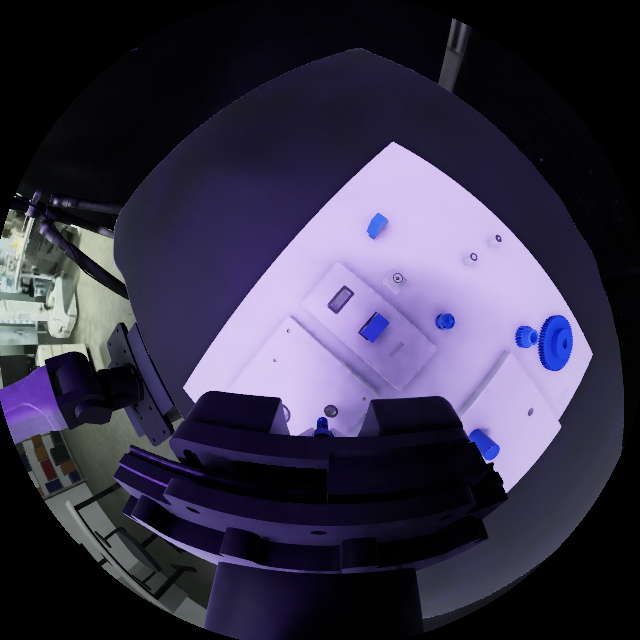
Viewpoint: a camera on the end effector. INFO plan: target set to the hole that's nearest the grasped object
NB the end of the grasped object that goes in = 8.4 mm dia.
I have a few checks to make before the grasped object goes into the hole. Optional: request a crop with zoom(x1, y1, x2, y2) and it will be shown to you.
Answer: zoom(260, 380, 360, 480)
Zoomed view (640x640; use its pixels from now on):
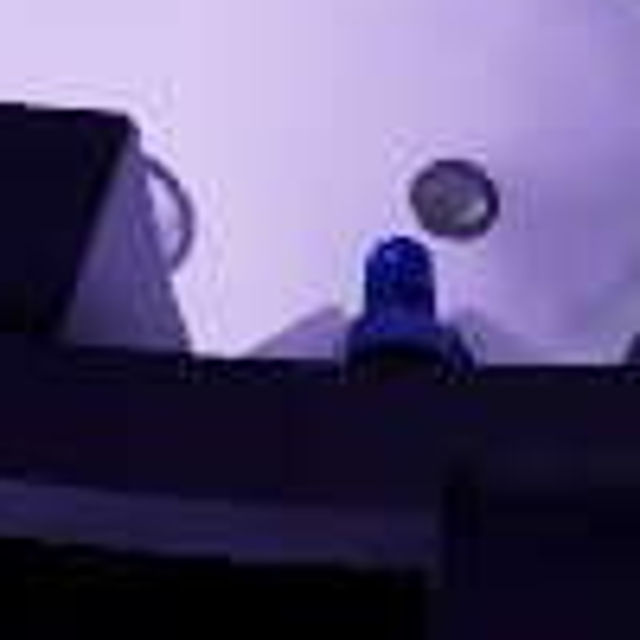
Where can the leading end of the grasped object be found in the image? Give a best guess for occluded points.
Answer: (399, 263)
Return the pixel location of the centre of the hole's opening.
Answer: (453, 200)
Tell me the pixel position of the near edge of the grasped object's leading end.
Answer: (410, 235)
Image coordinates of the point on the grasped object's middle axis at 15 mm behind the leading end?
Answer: (397, 326)
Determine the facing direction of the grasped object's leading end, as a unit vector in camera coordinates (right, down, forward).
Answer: [0.02, -0.06, 1.00]
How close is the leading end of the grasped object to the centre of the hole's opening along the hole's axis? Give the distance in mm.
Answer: 28.7 mm
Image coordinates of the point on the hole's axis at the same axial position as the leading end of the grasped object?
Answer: (423, 283)
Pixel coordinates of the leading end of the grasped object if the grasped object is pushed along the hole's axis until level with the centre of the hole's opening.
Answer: (432, 183)
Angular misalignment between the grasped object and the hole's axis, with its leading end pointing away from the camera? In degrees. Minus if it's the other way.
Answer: -2
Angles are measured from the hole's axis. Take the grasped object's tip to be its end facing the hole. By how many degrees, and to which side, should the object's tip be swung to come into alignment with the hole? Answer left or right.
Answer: 10 degrees, right
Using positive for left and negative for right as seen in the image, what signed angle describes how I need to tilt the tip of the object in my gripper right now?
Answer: -10°
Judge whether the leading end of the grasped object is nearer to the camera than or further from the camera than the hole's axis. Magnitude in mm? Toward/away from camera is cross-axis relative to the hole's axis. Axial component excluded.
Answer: Nearer, 1.4 mm
